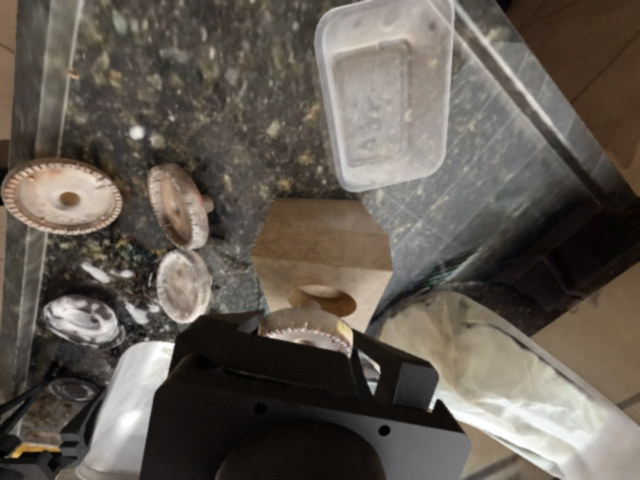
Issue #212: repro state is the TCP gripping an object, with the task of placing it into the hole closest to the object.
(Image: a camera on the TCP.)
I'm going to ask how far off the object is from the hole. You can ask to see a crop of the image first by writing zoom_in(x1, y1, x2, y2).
zoom_in(210, 220, 380, 390)
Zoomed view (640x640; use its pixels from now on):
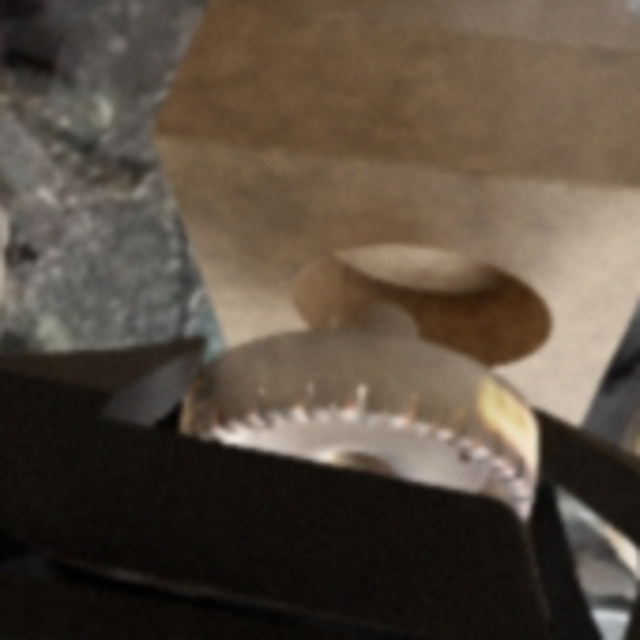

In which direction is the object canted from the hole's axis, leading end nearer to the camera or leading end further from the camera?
Further

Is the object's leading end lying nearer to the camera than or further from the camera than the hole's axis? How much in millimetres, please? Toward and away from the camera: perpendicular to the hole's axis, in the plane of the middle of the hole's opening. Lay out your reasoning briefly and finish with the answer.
Leading end at [374, 324], hole at [420, 315]
Gap along the axis ≈ 5.9 mm
Pushed straight in, it lands at [378, 300]
Its miss has a component of 9.0 px nearer to the camera
Scale that way ≈ 2.0 px/mm
Offset = 9.0 / 2.0 = 4.5 mm
Answer: Nearer, 4.5 mm

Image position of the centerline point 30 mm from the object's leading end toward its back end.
[357, 458]

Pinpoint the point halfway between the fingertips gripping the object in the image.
[362, 400]

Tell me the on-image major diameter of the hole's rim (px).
262 px

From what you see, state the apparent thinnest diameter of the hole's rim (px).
121 px

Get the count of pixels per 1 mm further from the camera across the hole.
2.0

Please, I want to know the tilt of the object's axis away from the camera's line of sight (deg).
57 degrees

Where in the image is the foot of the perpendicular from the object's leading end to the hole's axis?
[417, 339]

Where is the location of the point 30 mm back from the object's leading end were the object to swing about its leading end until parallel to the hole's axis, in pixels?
[350, 466]
